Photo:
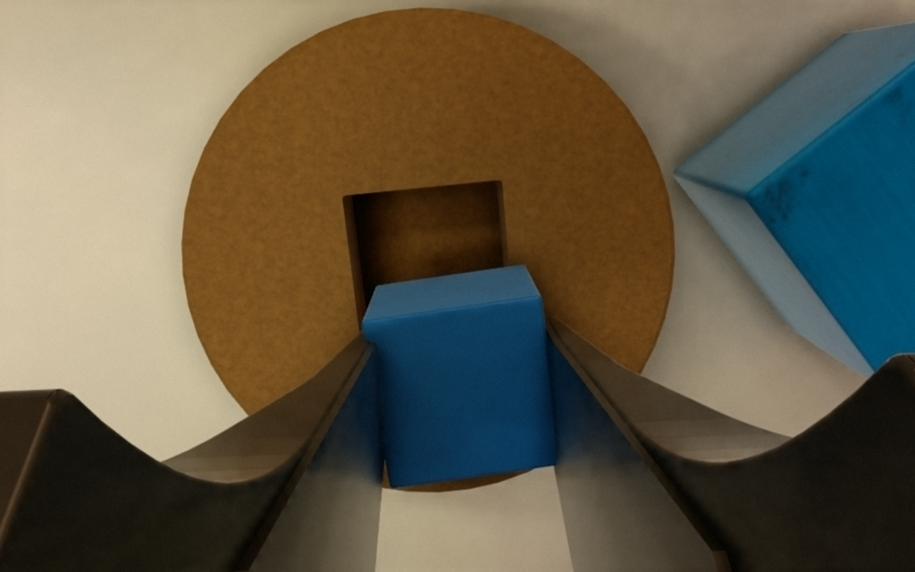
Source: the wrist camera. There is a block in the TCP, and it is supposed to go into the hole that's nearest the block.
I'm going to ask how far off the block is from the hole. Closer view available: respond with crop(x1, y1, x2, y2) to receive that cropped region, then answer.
crop(160, 32, 700, 572)
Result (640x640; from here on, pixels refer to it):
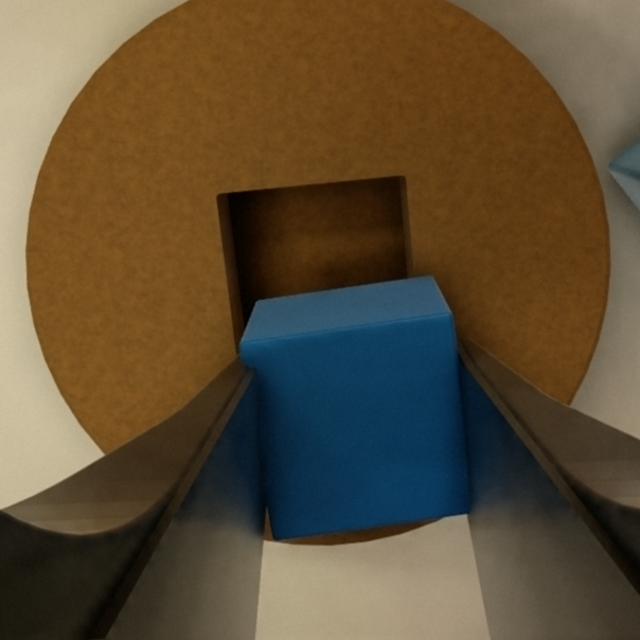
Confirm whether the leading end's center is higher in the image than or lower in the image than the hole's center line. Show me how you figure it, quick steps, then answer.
Leading end at (357, 373), hole at (320, 277)
Gap along the axis ≈ 0.6 mm
Pushed straight in, it lands at (356, 372)
Its miss has a component of 94.6 px down in the image
Scale that way ≈ 5.88 px/mm
Offset = 94.6 / 5.88 = 16.1 mm
Final answer: Lower
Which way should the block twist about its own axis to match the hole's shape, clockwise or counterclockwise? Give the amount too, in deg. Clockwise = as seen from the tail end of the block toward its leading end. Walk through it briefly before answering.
Across its leading end, its midline runs from (269, 385) to (444, 360)
Matched to the hole, that would run from (269, 381) to (444, 364)
So it's rolled about 3° counterclockwise
Final answer: Clockwise, 3 degrees
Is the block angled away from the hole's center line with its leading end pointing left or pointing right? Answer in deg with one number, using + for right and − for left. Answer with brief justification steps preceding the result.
Leading end at (357, 373)
20 mm back along its center line: (359, 411)
If it were straight, that would be at (361, 413)
The difference has a component of 1.8 px left
At about 6.83 px/mm, that's 1.8 / 6.83 = 0.3 mm
Its tail end leans asin(0.3 / 20) = 1° that way, so its leading end points right
Final answer: 1
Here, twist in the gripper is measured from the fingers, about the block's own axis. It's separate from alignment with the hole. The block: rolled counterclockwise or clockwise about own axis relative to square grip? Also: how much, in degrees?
Counterclockwise, 6 degrees
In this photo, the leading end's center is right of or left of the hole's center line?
Right
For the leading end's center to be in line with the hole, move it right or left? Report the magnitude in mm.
Left, 5.9 mm
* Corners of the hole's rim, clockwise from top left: (215, 193), (405, 174), (421, 358), (238, 376)
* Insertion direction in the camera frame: [-0.03, -0.22, 0.97]
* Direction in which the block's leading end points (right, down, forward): [-0.01, -0.21, 0.98]
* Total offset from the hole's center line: 17.1 mm
